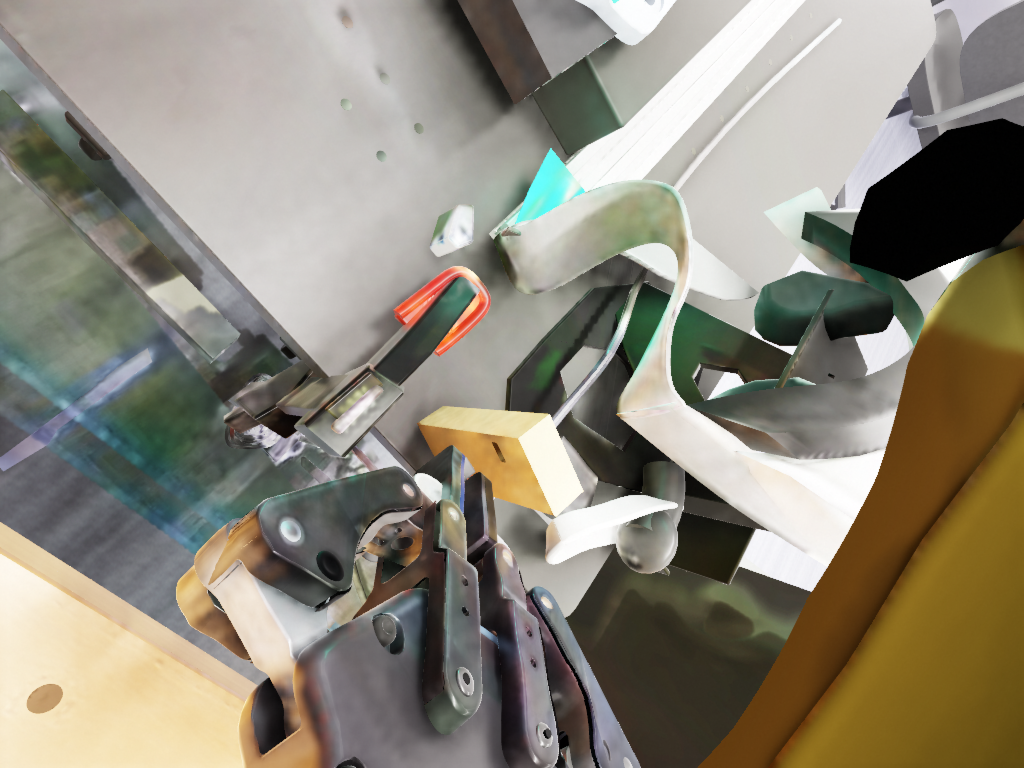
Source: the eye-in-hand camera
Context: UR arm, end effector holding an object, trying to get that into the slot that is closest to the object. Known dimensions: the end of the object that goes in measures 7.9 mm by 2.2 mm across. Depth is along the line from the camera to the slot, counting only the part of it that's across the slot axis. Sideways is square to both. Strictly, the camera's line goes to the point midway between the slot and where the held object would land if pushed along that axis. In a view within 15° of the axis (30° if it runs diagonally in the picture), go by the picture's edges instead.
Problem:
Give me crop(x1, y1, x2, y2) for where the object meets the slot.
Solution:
crop(450, 420, 550, 520)
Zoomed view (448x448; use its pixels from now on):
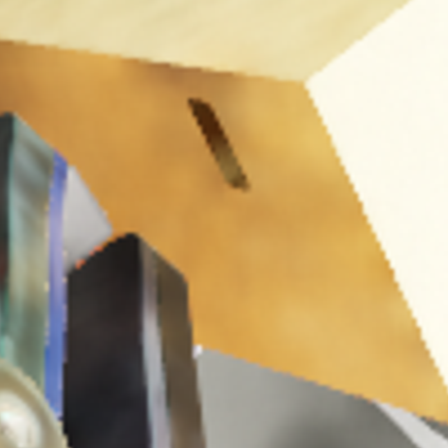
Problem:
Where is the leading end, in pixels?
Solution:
(92, 195)
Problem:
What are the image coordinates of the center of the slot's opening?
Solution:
(219, 145)
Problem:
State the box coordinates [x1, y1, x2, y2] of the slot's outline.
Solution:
[188, 99, 249, 191]
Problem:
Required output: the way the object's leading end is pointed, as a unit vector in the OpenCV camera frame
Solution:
[0.73, -0.57, 0.38]
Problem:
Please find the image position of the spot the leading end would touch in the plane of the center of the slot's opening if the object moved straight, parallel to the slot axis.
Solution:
(166, 139)
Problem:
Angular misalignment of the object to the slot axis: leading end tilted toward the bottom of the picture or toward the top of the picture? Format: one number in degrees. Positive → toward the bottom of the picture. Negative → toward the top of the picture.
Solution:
-2.1
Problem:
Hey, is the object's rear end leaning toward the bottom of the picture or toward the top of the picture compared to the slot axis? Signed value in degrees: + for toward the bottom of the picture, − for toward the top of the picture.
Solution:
2.1
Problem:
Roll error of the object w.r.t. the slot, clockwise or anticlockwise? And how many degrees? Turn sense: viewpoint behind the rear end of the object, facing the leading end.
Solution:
3.9° anticlockwise
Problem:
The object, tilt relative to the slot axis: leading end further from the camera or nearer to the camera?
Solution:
Nearer
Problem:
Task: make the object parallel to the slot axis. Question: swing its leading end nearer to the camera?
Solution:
No
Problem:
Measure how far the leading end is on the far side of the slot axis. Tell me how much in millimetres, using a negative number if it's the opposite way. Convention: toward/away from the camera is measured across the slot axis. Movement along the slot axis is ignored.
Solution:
8
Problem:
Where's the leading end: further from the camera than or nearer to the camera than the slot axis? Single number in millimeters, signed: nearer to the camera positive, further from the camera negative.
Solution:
-8
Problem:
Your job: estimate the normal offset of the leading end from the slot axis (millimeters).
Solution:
9
